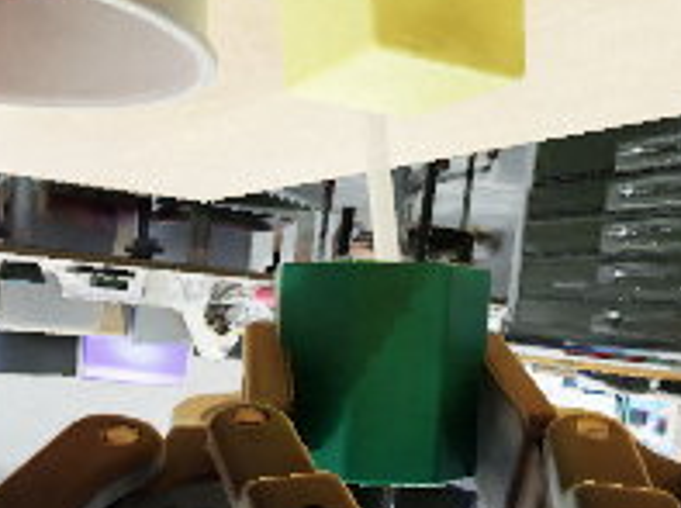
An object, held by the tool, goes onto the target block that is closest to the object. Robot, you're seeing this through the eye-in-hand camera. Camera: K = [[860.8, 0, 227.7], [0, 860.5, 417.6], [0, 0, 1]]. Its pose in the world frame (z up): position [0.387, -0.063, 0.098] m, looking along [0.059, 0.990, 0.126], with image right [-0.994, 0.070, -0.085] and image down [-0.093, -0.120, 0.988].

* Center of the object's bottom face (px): (379, 268)
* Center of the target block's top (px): (396, 91)
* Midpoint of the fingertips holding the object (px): (366, 370)
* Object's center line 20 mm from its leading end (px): (373, 375)
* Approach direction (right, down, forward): [0.08, -0.99, -0.13]
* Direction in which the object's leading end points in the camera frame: [0.03, -0.99, -0.10]
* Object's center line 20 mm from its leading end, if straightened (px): (367, 375)
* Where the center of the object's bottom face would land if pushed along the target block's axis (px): (396, 103)
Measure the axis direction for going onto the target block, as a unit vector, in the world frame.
[0.00, 0.00, -1.00]
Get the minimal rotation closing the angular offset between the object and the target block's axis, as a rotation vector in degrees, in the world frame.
[-1, 3, 0]
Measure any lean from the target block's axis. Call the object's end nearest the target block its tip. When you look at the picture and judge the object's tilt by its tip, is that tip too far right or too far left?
The tip is too far left.
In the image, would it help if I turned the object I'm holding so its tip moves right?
Yes
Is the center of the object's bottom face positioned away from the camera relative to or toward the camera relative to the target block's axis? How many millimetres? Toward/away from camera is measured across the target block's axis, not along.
Unclear from this view: somewhere between 5.0 mm away and 15.0 mm away. I'd look again from closer, or from another side.
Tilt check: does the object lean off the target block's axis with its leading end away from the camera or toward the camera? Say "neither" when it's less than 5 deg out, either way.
neither
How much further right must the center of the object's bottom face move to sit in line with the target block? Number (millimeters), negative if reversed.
-0.3
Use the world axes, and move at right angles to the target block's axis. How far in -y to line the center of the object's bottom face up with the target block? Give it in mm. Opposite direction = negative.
8.2
